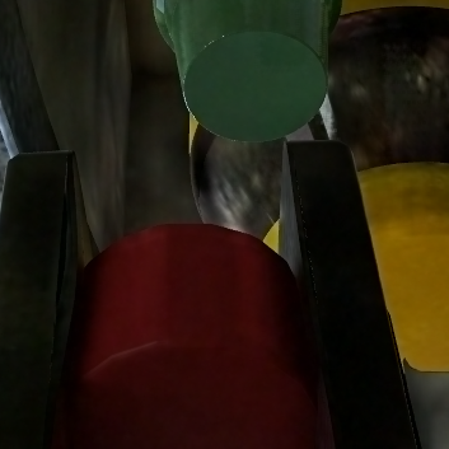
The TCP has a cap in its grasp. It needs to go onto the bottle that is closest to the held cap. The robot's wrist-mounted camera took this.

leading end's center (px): [186, 309]
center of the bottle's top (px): [254, 89]
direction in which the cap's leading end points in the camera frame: [-0.01, -0.61, 0.80]
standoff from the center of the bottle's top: 32.9 mm
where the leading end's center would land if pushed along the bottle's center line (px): [186, 98]
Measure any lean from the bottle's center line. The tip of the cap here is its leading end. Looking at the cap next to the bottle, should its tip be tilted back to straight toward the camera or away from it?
Its tip should be tilted back toward the camera.
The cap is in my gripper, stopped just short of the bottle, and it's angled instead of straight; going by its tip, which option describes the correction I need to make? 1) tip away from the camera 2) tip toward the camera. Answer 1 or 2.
2
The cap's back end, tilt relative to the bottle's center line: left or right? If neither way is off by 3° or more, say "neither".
neither
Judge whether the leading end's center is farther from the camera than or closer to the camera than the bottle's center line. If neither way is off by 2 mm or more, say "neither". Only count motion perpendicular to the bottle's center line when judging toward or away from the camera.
neither
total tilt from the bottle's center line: 5°
